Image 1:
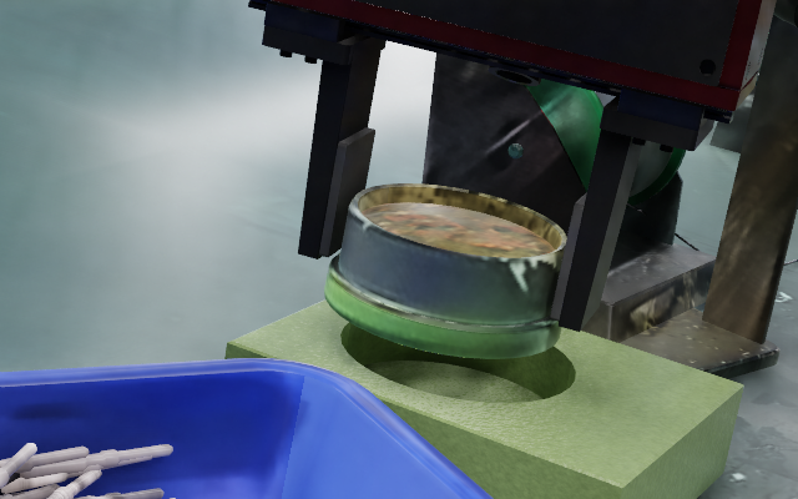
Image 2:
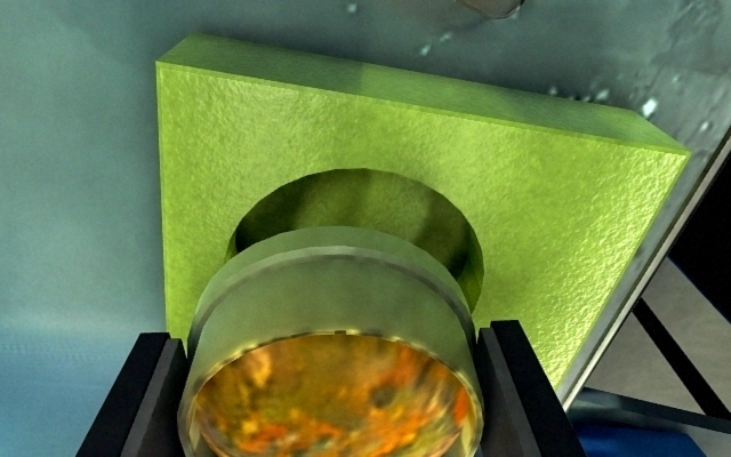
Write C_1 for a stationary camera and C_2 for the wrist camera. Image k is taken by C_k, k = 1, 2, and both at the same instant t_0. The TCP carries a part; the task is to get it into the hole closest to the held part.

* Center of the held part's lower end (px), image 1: (441, 313)
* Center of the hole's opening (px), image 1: (458, 353)
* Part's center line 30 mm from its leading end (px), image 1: (459, 222)
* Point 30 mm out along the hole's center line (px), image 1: (474, 263)
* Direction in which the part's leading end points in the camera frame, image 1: [-0.17, 0.93, 0.31]
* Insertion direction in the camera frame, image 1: [-0.16, 0.94, 0.31]
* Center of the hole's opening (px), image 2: (354, 285)
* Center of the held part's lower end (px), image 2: (334, 338)
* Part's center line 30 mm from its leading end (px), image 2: (334, 435)
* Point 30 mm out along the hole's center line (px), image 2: (356, 365)
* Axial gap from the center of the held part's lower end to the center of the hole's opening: 13.8 mm
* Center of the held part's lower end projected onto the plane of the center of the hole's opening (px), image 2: (335, 304)
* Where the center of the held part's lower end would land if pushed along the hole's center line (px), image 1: (434, 355)
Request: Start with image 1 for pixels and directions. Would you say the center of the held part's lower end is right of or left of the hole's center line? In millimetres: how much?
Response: Left, 7.3 mm
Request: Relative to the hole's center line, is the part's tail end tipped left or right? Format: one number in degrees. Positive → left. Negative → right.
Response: -0.9
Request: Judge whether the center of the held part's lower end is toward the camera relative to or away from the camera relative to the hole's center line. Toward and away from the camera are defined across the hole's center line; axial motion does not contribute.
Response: Toward
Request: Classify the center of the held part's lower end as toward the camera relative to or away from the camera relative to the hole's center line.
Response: Toward
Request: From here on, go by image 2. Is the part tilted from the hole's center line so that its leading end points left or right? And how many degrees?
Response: Left, 0.9 degrees
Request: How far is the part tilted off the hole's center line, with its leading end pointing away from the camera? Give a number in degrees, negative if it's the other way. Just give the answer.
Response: 0.1
